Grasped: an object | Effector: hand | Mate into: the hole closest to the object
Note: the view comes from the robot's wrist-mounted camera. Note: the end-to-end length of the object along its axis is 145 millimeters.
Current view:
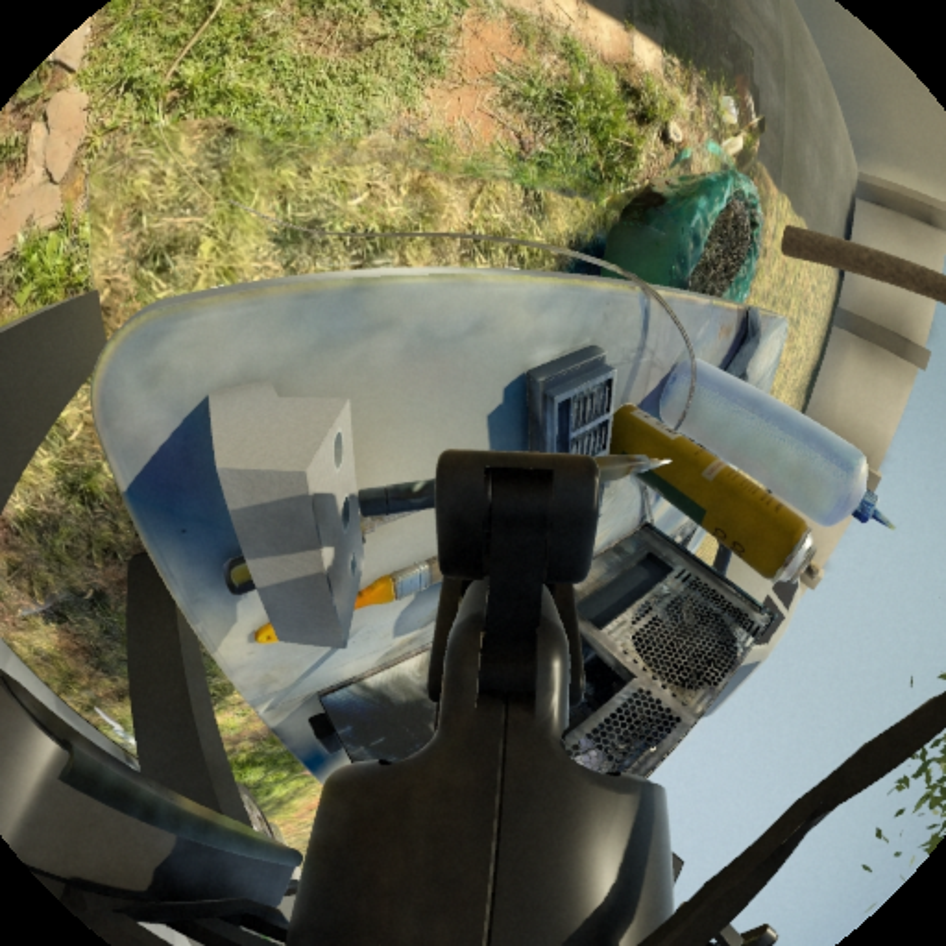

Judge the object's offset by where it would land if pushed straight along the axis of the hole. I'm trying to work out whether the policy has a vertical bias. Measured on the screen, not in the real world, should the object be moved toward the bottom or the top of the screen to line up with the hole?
Bottom

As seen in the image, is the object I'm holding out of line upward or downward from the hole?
upward

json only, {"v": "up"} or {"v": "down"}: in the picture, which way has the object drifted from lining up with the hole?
{"v": "up"}

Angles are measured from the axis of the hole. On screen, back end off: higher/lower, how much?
Higher, 10°

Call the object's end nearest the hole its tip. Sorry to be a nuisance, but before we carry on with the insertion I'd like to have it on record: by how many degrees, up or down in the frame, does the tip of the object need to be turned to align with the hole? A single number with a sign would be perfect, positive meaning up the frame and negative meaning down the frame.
+10°

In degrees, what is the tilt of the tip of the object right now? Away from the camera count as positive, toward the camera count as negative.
-5°

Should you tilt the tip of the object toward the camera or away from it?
away
